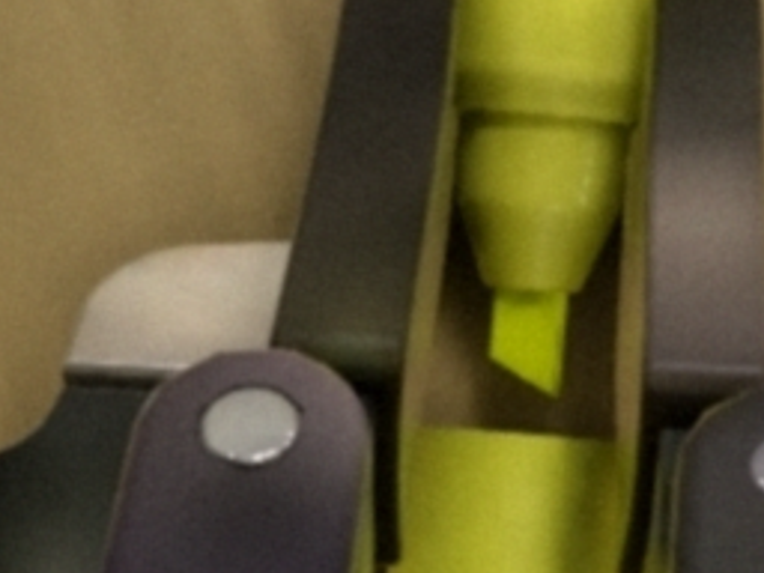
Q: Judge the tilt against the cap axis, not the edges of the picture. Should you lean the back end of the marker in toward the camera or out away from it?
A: away
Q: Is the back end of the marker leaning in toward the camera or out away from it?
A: toward
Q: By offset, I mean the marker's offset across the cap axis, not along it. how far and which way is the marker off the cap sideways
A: 0.7 mm right
